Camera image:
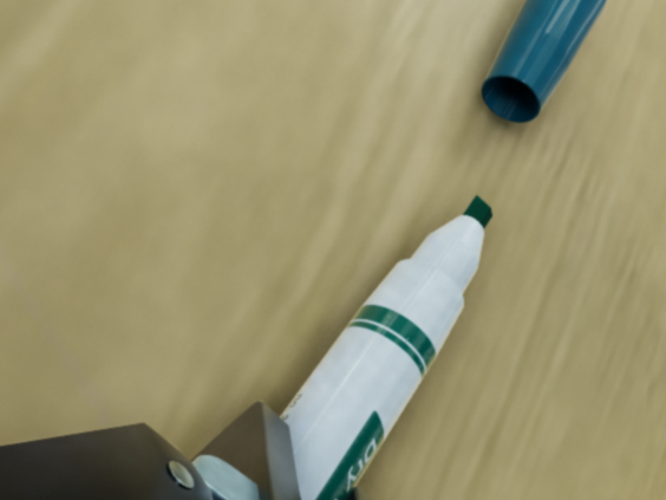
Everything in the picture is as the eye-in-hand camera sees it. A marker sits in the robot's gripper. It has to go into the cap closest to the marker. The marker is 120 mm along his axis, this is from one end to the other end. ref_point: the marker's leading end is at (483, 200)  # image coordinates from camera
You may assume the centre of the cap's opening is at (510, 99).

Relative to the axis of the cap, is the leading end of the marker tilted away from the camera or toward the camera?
Away
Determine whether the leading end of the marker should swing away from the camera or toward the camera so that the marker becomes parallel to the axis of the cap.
Toward
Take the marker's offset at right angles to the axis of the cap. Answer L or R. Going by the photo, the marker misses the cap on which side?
R
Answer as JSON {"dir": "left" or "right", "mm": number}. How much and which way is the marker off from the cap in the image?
{"dir": "right", "mm": 5.4}
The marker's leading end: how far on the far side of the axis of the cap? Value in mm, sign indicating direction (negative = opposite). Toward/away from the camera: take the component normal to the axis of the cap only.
1.0
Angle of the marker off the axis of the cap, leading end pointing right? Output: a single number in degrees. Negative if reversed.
5
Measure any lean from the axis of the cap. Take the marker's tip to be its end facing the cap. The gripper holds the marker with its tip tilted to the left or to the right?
The tip is tilted to the right.
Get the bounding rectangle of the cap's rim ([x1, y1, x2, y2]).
[483, 76, 538, 121]
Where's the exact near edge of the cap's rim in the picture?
(520, 81)
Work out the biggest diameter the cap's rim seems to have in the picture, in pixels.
60
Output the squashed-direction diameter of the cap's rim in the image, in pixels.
40
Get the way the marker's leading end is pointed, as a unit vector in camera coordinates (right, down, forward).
[0.52, -0.74, 0.42]
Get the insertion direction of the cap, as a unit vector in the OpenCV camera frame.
[0.46, -0.80, 0.40]
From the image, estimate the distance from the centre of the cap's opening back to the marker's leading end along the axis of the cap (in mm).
25.3
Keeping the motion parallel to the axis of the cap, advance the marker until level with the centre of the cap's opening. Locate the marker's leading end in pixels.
(530, 114)
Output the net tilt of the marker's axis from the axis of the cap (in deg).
5
